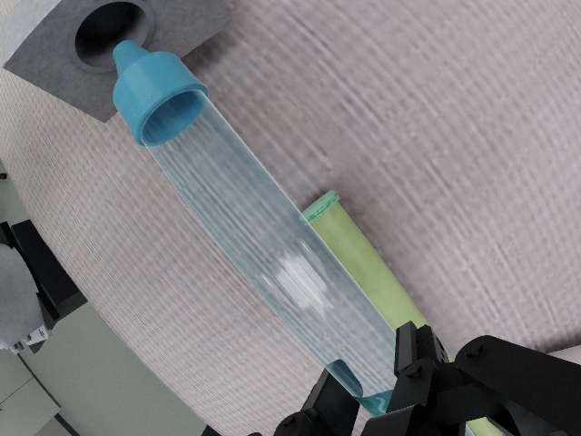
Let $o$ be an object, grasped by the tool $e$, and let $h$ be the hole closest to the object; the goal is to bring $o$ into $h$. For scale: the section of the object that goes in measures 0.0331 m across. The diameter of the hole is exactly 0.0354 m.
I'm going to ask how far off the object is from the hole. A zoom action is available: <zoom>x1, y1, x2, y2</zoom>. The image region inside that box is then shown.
<zoom>0, 0, 350, 350</zoom>
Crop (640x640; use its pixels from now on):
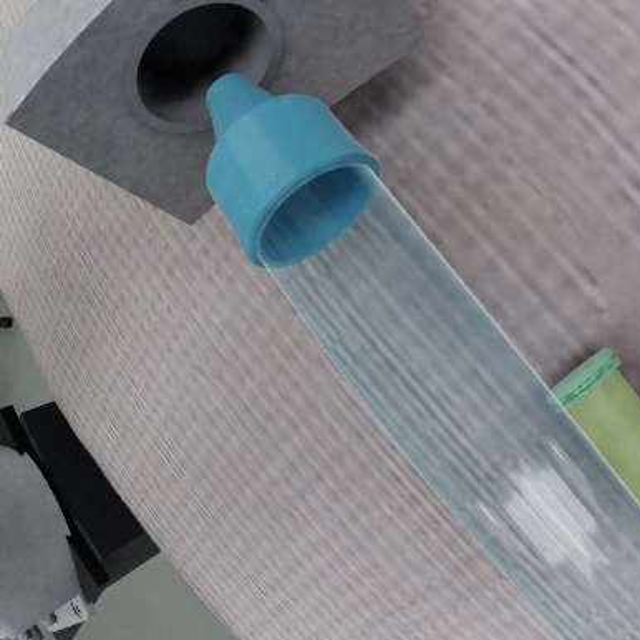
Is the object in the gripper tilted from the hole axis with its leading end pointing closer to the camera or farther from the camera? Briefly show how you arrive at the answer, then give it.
Leading end at (224, 89)
50 mm back along its center line: (322, 222)
If it were straight, that would be at (294, 220)
The difference has a component of 19.6 px farther from the camera
At about 2.74 px/mm, that's 19.6 / 2.74 = 7.2 mm
Its back end leans asin(7.2 / 50) = 8° that way, so its leading end points closer to the camera
So: closer
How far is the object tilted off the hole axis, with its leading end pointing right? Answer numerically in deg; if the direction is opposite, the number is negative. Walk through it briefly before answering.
Leading end at (224, 89)
50 mm back along its center line: (322, 222)
If it were straight, that would be at (294, 220)
The difference has a component of 23.6 px right
At about 4.8 px/mm, that's 23.6 / 4.8 = 4.9 mm
Its back end leans asin(4.9 / 50) = 6° that way, so its leading end points left
So: -6
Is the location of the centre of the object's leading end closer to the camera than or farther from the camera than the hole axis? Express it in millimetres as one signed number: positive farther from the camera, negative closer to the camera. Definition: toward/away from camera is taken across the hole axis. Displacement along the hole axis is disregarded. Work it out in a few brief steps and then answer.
Leading end at (224, 89), hole at (205, 66)
Gap along the axis ≈ 3.5 mm
Pushed straight in, it lands at (221, 82)
Its miss has a component of 22.2 px farther from the camera
Scale that way ≈ 2.97 px/mm
Offset = 22.2 / 2.97 = 7.5 mm
So: 7.5
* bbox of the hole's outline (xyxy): [136, 2, 271, 123]
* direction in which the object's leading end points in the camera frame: [-0.63, -0.78, -0.03]
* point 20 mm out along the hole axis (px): (226, 108)
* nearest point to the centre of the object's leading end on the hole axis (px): (208, 72)
